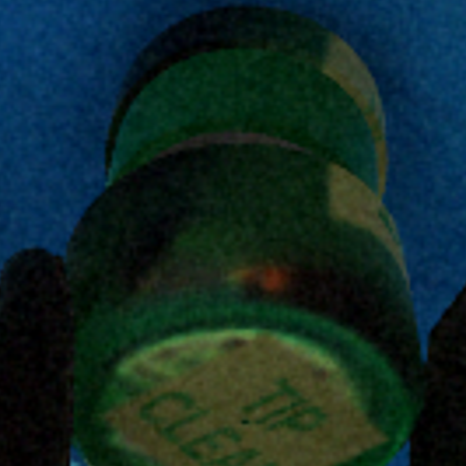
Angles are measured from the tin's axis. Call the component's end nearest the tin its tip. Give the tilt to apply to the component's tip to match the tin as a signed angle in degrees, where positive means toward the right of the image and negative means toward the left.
+6.8°
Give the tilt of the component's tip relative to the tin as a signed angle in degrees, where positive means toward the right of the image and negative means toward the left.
-6.8°
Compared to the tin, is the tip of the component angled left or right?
Left.
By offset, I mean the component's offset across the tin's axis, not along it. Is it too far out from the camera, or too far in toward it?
Too far in toward the camera, 2.1 mm.
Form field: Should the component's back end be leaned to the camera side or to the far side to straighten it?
The back end should be leaned 8.4° to the camera side.
